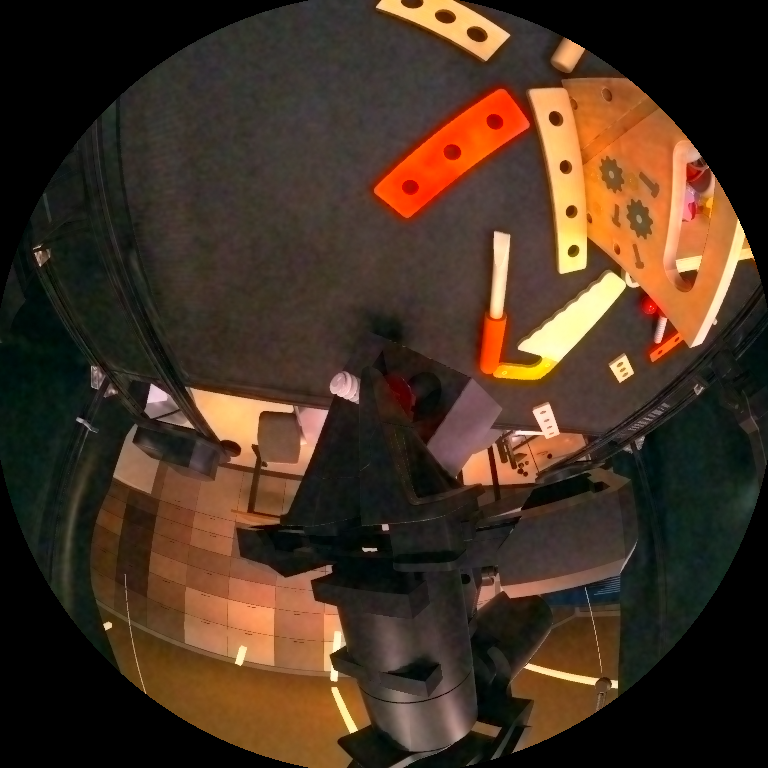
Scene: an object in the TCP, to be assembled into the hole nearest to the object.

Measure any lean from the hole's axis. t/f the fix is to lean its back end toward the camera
false

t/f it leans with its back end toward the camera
true

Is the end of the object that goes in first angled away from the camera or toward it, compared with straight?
away

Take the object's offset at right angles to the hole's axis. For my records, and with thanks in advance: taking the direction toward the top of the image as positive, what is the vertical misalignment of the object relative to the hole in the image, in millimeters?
-13.0 mm

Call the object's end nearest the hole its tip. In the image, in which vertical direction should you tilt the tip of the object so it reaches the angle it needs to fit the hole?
Down

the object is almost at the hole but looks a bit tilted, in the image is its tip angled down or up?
its tip is angled up.

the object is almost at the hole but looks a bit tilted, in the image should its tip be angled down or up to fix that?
its tip should be angled down.
